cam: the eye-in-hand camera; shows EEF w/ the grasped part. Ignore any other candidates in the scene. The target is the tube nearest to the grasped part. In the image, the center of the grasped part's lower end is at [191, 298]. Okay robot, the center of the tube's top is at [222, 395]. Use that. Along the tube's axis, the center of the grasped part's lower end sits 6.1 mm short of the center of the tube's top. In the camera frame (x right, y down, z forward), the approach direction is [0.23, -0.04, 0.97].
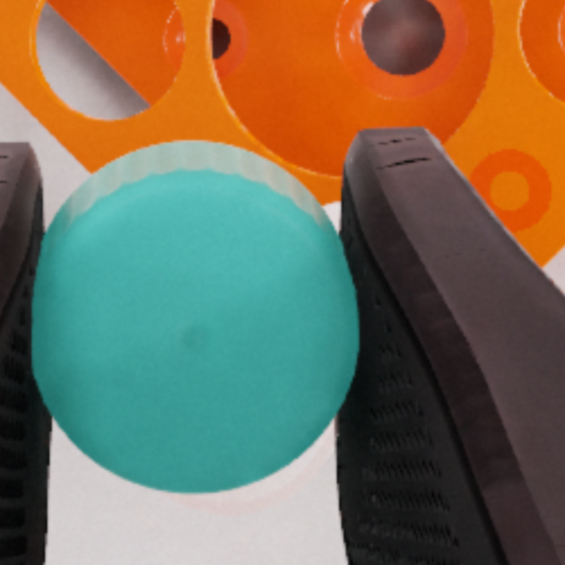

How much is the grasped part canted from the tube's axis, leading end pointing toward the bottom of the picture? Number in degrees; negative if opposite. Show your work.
Leading end at [191, 298]
10 mm back along its center line: [194, 335]
If it were straight, that would be at [153, 323]
The difference has a component of 11.2 px toward the bottom of the picture
At about 16.38 px/mm, that's 11.2 / 16.38 = 0.7 mm
Its back end leans asin(0.7 / 10) = 4° that way, so its leading end points toward the top of the picture
So: -4

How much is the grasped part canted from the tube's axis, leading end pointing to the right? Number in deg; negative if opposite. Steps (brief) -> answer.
Leading end at [191, 298]
10 mm back along its center line: [194, 335]
If it were straight, that would be at [153, 323]
The difference has a component of 39.8 px to the right
At about 16.01 px/mm, that's 39.8 / 16.01 = 2.5 mm
Its back end leans asin(2.5 / 10) = 14° that way, so its leading end points to the left
So: -14

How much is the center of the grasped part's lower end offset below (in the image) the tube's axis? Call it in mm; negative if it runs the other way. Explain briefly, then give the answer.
Leading end at [191, 298], tube at [222, 395]
Gap along the axis ≈ 6.1 mm
Pushed straight on, it lands at [211, 285]
Its miss has a component of 108.9 px toward the top of the picture
Scale that way ≈ 14.27 px/mm
Offset = 108.9 / 14.27 = 7.6 mm
So: -7.6

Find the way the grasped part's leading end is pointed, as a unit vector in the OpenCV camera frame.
[-0.02, -0.11, 0.99]
